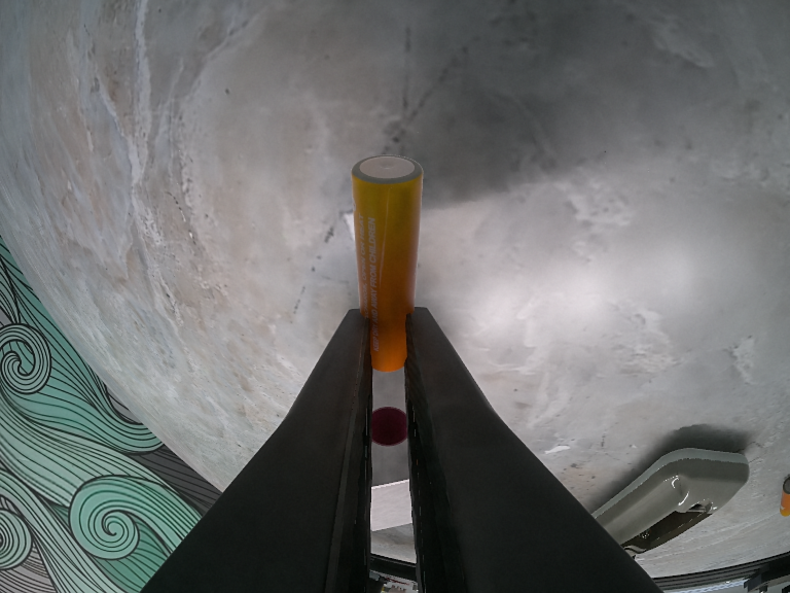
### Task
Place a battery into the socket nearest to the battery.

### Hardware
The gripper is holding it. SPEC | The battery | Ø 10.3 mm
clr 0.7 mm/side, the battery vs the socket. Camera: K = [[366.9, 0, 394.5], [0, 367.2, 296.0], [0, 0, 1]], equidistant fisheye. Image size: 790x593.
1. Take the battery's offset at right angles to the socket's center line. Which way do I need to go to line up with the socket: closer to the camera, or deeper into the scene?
Closer to the camera.
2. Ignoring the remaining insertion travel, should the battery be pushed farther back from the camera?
No.
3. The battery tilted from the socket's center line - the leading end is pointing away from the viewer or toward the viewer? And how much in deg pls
Away, 4 degrees
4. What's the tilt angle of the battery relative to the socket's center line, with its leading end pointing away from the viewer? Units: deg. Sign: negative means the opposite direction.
+4
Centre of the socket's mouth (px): (388,425)
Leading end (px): (387,357)
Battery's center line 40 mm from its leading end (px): (387,191)
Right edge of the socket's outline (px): (409,425)
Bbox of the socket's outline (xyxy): [366, 408, 409, 444]
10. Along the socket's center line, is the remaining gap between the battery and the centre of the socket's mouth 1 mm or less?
No
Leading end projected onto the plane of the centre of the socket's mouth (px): (388,418)
